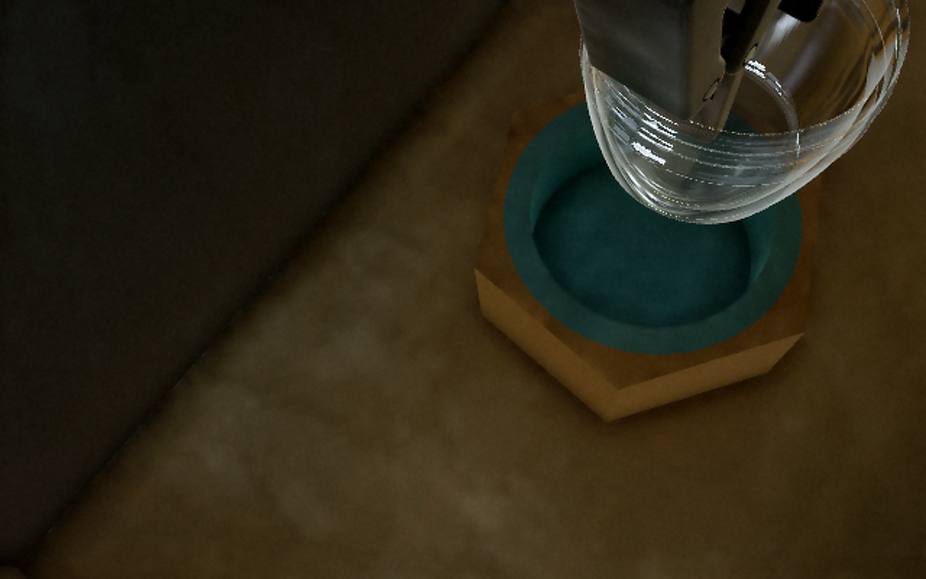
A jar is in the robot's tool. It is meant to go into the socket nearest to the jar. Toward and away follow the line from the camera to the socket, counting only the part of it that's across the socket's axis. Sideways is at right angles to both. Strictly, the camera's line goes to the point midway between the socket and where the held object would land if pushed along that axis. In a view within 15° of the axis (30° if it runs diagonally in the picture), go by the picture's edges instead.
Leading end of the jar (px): (698, 139)
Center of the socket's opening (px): (650, 213)
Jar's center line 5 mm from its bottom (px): (701, 131)
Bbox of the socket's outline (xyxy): [530, 111, 773, 327]
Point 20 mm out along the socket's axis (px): (658, 185)
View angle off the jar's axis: 34 degrees
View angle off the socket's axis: 27 degrees
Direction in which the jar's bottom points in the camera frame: [0.05, 0.38, 0.92]
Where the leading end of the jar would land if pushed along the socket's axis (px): (692, 157)
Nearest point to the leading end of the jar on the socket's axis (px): (655, 197)
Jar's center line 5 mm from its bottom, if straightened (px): (701, 131)

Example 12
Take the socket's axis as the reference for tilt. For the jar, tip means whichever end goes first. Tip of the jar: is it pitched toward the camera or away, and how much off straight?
Toward, 2°

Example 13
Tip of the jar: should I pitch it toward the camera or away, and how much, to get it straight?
Away, 2°

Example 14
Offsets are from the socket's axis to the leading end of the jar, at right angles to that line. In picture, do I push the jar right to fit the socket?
No

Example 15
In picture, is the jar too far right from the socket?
Yes

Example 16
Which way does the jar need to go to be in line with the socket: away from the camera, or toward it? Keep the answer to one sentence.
It needs to go toward the camera.

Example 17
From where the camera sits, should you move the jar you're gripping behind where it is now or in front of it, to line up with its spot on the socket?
In front
